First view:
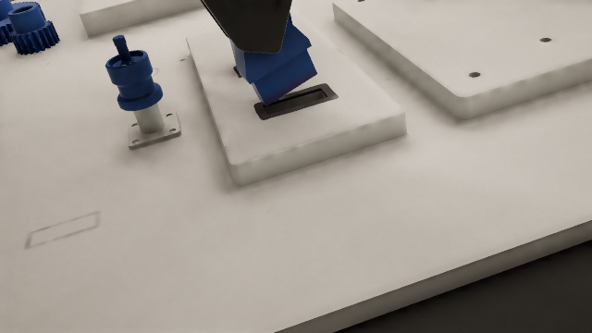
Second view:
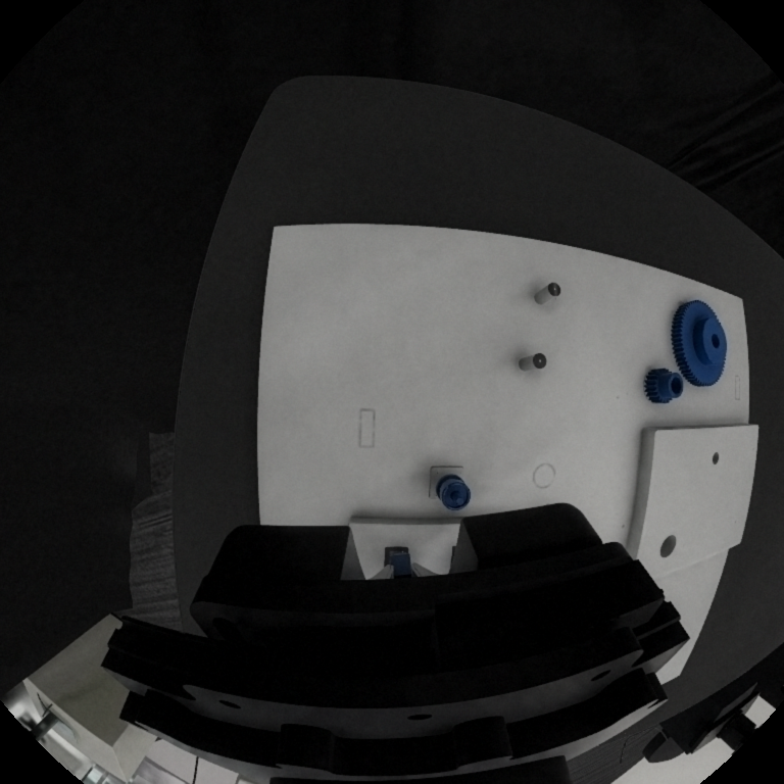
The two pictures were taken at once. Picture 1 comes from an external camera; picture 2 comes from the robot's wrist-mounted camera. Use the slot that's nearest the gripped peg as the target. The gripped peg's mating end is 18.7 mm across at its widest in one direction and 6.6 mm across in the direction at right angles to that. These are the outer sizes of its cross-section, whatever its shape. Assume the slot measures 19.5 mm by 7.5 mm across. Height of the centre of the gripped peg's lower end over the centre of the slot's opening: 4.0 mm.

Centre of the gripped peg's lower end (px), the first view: [288, 86]
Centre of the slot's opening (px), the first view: [294, 101]
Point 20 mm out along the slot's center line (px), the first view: [281, 39]
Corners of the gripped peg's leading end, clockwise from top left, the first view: [258, 99], [308, 67], [318, 73], [266, 106]
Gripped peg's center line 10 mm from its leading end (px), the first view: [274, 59]
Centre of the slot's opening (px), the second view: [396, 566]
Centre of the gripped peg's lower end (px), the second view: [401, 569]
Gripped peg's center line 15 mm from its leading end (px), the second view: [402, 577]
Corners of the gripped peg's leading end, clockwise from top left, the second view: [393, 553], [406, 552], [410, 585], [397, 586]
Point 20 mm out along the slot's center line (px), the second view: [397, 585]
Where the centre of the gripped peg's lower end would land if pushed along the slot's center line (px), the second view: [401, 566]
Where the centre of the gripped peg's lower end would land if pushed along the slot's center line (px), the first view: [290, 98]
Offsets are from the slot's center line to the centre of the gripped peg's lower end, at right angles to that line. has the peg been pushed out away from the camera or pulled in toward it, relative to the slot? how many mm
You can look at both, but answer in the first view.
pushed out away from the camera, 3 mm
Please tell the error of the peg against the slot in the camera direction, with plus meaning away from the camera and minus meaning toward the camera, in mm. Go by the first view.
+3 mm
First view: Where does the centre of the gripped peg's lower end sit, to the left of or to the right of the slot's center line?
Left
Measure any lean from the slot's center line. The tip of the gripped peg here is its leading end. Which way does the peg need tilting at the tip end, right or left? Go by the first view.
Left
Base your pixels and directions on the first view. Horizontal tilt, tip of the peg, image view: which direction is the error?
Right
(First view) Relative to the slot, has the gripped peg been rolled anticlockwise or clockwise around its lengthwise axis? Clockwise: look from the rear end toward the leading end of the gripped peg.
Anticlockwise
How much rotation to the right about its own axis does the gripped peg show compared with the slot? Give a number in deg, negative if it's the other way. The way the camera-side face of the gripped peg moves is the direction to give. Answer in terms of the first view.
8
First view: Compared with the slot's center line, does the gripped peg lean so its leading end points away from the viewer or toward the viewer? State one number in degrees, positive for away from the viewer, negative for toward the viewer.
4
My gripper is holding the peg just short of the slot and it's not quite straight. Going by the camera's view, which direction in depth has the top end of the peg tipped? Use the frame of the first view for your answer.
Toward the camera
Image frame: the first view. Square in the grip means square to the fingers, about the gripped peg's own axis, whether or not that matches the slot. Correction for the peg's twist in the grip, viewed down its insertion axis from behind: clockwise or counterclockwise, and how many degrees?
Clockwise 3°
